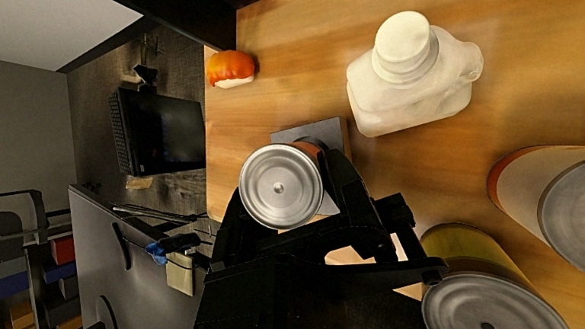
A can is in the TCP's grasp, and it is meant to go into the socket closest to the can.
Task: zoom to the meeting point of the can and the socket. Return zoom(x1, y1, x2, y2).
zoom(190, 80, 390, 280)
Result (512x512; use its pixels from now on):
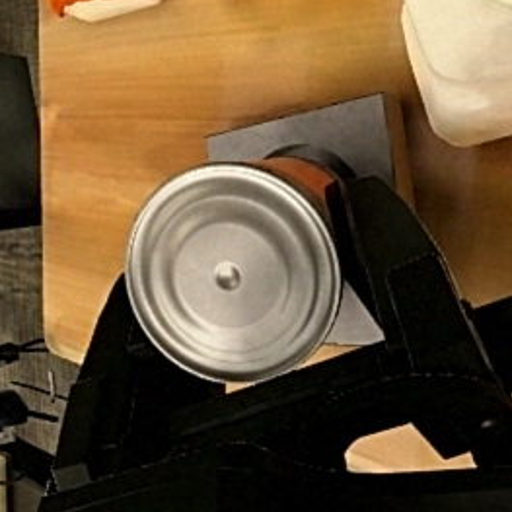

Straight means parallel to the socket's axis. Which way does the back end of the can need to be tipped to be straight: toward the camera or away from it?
The back end needs to be tipped away from the camera.

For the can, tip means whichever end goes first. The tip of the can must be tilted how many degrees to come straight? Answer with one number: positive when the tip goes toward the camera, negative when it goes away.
+16°

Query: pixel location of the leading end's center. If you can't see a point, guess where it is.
(289, 227)

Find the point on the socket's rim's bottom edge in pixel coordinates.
(314, 289)

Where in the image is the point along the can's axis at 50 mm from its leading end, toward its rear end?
(242, 264)

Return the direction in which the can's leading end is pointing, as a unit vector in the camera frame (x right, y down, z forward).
[0.25, -0.13, 0.96]

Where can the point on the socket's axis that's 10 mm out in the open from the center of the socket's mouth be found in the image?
(284, 220)

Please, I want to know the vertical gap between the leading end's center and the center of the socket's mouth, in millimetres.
9 mm

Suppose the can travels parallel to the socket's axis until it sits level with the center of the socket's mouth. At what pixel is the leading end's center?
(303, 224)

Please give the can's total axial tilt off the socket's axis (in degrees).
18°
